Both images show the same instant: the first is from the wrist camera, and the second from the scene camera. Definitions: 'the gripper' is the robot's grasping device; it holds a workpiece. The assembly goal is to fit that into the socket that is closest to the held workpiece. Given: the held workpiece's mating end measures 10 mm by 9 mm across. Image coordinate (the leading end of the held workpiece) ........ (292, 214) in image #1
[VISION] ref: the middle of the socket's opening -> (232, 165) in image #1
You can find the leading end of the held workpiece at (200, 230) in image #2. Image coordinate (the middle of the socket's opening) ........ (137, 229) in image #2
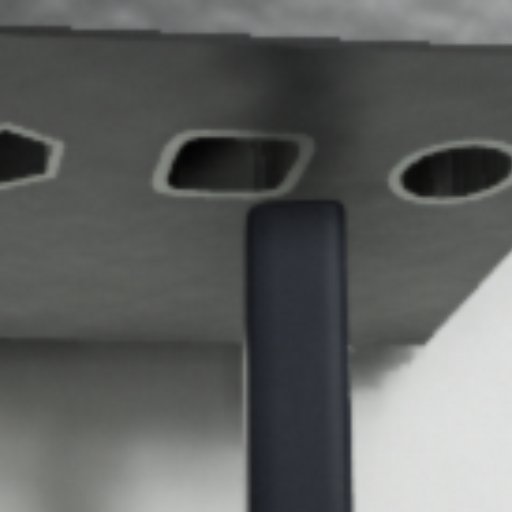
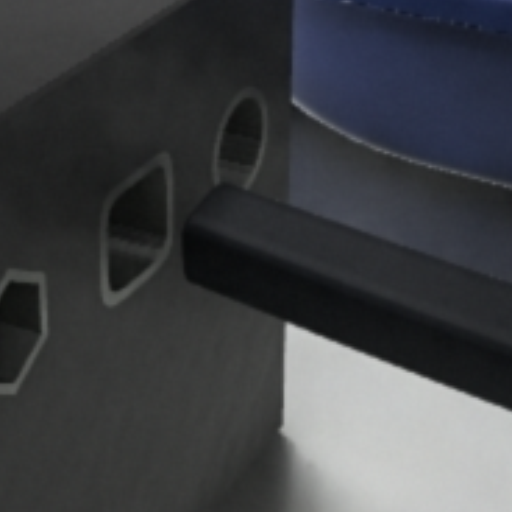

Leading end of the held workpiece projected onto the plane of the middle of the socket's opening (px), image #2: (169, 222)
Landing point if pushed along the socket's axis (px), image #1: (291, 178)
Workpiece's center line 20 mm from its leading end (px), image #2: (376, 290)
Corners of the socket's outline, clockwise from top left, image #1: (183, 135), (307, 140), (277, 193), (161, 190)
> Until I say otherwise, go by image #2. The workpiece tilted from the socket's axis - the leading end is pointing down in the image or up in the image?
Up
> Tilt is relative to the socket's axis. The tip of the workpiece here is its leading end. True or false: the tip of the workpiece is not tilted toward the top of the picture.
False
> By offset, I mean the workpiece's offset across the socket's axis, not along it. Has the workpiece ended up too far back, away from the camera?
Yes
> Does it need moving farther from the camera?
No.
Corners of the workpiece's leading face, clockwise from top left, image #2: (222, 172), (221, 236), (178, 288), (177, 224)
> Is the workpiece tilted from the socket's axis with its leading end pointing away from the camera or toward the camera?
Toward
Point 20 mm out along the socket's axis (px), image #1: (238, 364)
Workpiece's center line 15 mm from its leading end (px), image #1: (296, 364)
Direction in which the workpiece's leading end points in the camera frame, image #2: [-0.87, -0.27, 0.41]
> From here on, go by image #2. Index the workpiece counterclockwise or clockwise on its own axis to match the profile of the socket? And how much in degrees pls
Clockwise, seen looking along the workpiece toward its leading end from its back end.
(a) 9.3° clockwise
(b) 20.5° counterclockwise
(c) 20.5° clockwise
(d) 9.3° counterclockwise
a
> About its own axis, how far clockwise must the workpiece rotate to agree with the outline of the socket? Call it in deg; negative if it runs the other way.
+9.3
